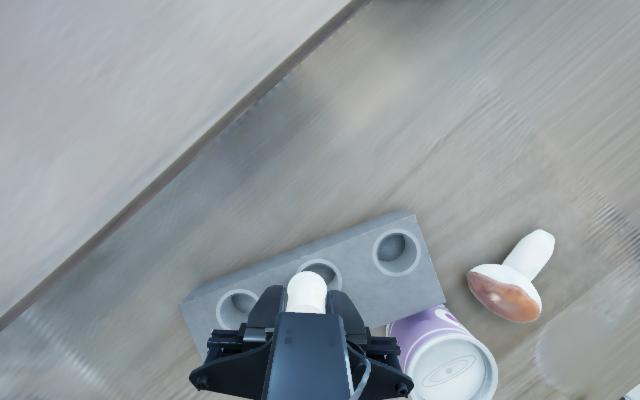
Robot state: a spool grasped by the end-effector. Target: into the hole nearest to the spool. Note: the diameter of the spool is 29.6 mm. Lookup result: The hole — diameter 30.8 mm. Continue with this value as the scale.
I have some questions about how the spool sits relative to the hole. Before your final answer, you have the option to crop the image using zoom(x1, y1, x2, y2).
zoom(240, 230, 360, 350)
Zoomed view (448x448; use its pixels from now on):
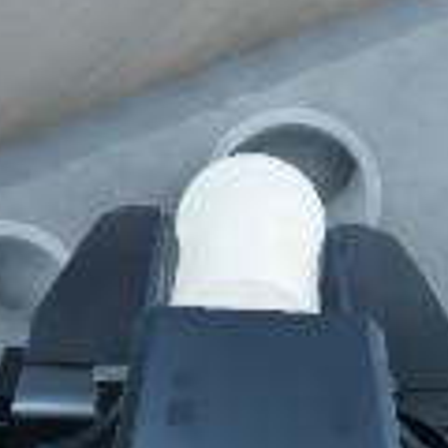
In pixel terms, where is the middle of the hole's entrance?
[291, 196]
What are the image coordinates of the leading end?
[250, 222]
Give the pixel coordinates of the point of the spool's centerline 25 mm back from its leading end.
[246, 287]
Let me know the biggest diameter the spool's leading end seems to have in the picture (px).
146 px
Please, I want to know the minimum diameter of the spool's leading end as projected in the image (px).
136 px
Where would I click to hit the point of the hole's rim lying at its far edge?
[288, 270]
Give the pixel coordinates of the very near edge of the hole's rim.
[294, 122]
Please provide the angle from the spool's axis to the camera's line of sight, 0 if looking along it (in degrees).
26.3°
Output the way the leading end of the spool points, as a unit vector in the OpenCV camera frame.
[-0.01, -0.15, 0.99]
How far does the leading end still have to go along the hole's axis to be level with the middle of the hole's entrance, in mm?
1 mm
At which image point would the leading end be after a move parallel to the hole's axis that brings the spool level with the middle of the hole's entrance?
[250, 220]
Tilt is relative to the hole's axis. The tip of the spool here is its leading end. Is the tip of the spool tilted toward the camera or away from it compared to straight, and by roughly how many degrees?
Toward the camera, 4.3°
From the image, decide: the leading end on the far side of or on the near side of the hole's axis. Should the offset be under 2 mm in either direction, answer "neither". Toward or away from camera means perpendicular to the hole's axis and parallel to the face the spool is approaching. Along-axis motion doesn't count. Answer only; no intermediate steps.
far side
